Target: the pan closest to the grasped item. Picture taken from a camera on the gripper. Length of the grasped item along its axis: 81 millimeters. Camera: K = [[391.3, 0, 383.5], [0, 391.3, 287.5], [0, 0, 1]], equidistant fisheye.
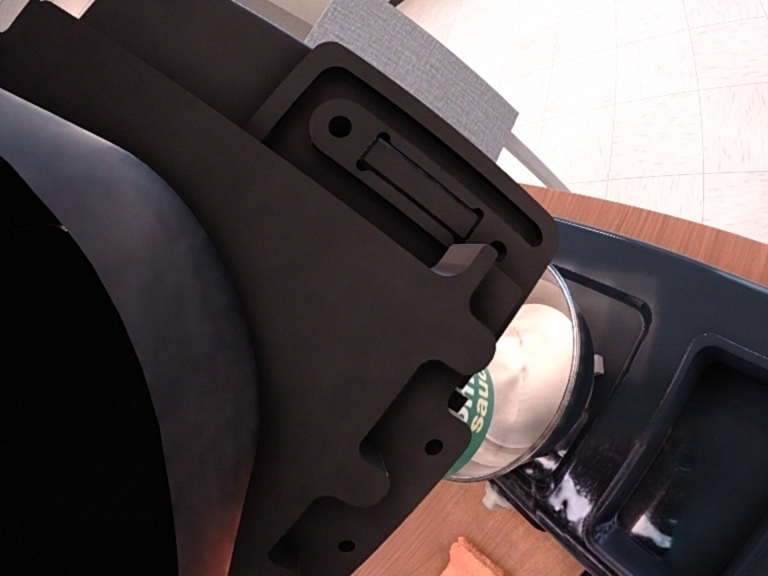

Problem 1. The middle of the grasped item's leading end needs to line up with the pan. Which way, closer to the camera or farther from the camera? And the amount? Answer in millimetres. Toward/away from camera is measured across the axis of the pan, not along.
farther, 2.5 mm
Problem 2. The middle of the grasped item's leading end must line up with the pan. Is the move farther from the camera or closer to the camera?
farther
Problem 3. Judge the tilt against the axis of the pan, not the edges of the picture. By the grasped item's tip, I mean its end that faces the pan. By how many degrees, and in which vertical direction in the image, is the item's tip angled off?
10.9° down
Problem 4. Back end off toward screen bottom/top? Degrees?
Toward screen top, 10.9°
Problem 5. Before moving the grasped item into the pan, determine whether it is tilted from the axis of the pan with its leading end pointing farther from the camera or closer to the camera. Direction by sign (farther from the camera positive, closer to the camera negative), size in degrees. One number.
1.1
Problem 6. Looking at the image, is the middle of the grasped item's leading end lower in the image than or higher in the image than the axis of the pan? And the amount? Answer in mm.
lower, 29.4 mm
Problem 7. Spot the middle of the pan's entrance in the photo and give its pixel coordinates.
(465, 356)
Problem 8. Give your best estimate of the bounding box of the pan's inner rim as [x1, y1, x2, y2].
[390, 247, 571, 475]
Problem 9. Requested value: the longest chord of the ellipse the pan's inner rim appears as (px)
234 px
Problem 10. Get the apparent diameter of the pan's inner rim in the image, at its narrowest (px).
174 px
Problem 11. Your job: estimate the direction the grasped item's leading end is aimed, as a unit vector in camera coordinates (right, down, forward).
[0.70, 0.50, 0.50]
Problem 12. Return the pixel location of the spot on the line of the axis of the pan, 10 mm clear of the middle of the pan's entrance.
(451, 352)
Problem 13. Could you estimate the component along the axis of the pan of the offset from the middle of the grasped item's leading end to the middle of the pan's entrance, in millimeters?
14.3 mm
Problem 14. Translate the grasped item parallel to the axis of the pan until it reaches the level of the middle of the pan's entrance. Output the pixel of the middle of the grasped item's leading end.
(453, 417)
